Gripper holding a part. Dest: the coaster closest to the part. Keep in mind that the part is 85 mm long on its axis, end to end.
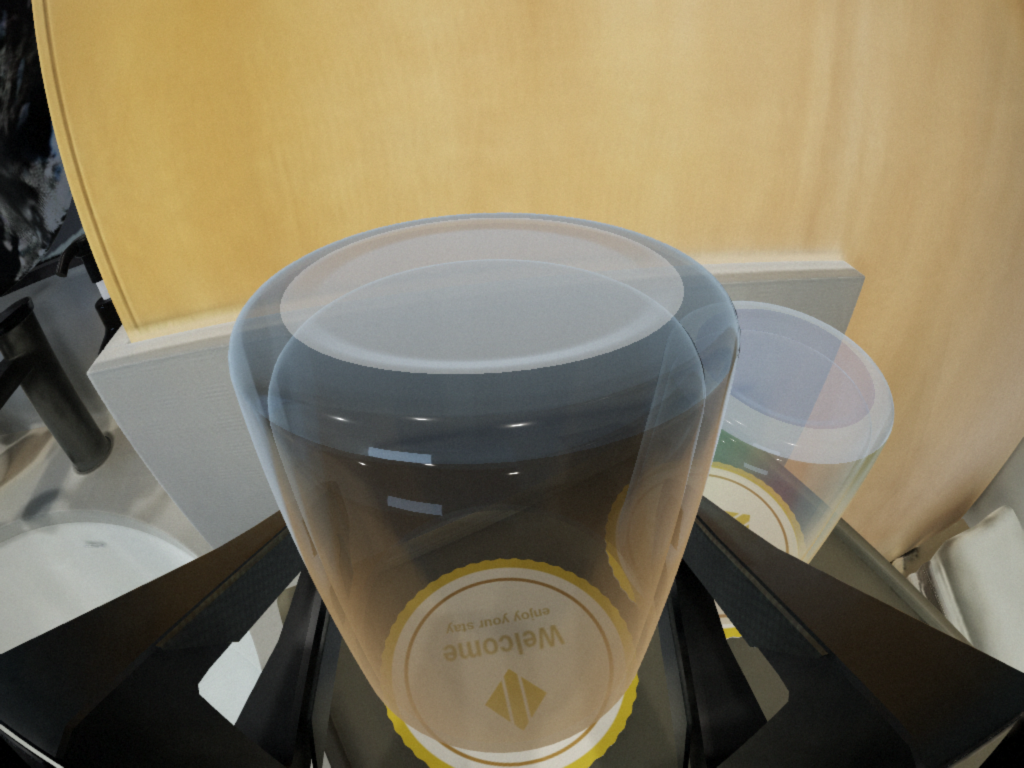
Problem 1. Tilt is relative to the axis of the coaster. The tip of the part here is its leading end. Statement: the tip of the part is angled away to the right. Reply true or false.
false
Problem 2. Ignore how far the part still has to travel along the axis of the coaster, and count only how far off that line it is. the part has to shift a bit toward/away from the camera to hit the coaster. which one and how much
toward, 3 mm
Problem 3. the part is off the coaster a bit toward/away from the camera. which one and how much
away, 3 mm
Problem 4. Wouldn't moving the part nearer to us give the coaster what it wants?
Yes
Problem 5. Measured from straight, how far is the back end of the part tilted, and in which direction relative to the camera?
5.3°, away from the camera
